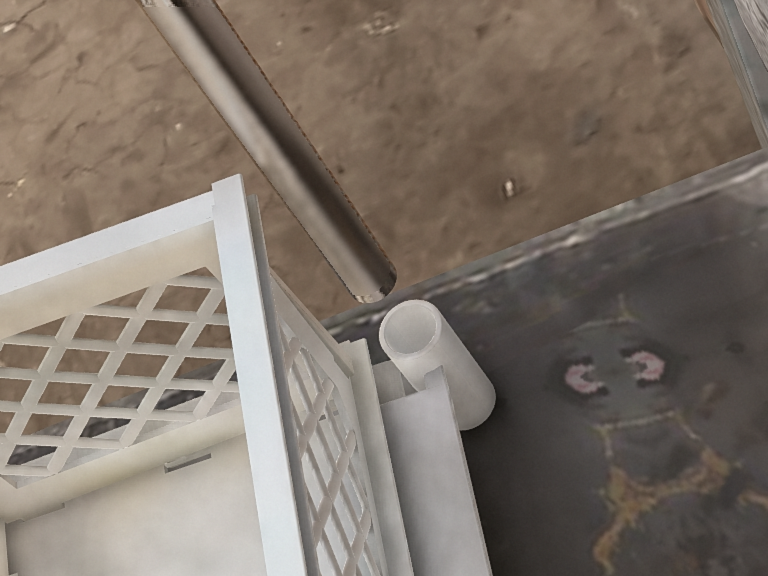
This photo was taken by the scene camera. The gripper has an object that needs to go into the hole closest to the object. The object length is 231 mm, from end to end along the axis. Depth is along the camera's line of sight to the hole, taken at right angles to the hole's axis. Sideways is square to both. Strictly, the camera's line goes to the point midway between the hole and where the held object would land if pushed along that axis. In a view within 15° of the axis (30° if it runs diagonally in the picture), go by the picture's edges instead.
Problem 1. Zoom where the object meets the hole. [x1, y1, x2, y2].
[290, 180, 490, 380]
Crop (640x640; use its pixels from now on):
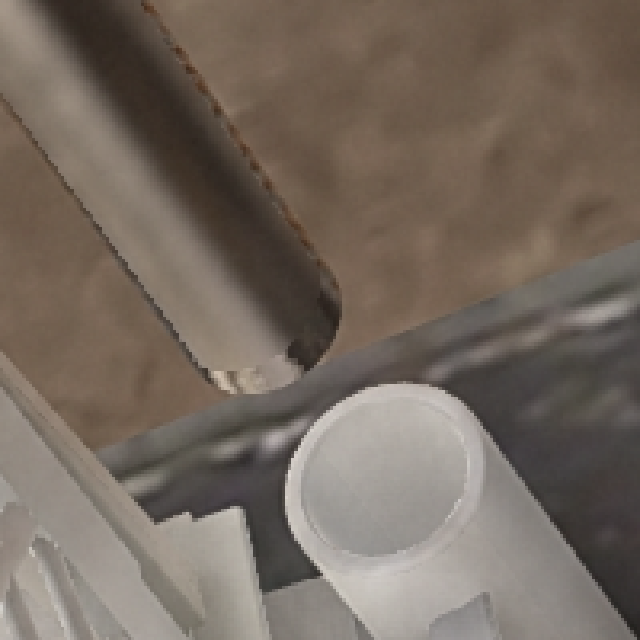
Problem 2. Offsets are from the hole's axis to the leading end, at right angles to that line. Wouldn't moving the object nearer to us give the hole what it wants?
Yes
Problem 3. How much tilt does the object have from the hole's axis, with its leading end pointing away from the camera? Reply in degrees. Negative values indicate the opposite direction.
2
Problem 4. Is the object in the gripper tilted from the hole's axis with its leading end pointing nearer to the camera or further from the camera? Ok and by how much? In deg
2° further
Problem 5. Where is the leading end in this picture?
[262, 318]
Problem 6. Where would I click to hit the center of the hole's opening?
[384, 476]
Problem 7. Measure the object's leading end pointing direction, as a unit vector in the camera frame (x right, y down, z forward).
[0.32, 0.45, 0.83]
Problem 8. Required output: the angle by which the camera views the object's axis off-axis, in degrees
34
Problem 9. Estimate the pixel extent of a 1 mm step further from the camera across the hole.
8.9
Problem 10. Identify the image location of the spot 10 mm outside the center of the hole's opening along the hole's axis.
[347, 428]
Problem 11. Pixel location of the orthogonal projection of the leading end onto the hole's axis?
[312, 382]
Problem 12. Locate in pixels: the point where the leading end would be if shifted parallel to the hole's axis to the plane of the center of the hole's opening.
[334, 412]
